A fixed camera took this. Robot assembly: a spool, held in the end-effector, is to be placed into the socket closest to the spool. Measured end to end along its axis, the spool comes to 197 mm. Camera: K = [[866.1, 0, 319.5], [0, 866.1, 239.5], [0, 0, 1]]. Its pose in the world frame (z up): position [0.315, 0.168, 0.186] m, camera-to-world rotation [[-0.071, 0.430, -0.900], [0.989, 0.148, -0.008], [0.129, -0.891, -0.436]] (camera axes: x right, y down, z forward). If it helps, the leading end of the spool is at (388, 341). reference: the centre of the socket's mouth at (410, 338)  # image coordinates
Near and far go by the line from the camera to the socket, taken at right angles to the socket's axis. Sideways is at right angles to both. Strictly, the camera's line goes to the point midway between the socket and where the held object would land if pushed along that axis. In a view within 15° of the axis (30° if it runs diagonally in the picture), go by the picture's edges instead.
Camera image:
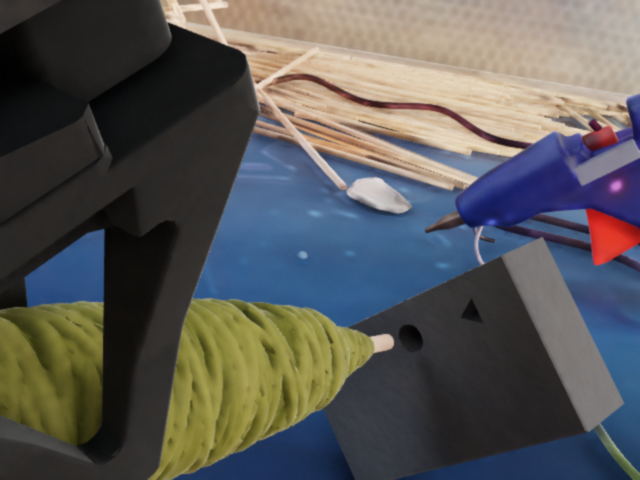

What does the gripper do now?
Swing the spool's tail end 9° toward the bottom of the picture and 10° away from the viewer, pivoting on its leading end. Move the spool 1.9 mm toward the bottom of the picture and 2.3 mm away from the viewer. Then guide it straight in.

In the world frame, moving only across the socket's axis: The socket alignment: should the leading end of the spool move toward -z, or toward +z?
-z

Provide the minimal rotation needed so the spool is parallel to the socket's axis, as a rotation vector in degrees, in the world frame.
[8, 10, 0]

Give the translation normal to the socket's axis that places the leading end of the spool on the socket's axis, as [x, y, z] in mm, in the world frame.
[-0.1, -0.1, -3.0]

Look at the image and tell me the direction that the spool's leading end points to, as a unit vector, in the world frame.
[-0.75, 0.62, -0.23]

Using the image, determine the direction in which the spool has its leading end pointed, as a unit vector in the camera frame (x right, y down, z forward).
[0.64, -0.03, 0.77]

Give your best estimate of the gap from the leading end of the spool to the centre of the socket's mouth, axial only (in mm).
10.6 mm

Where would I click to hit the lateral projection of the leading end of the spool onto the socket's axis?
(386, 350)

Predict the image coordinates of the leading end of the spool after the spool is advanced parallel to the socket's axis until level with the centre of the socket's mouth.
(412, 329)
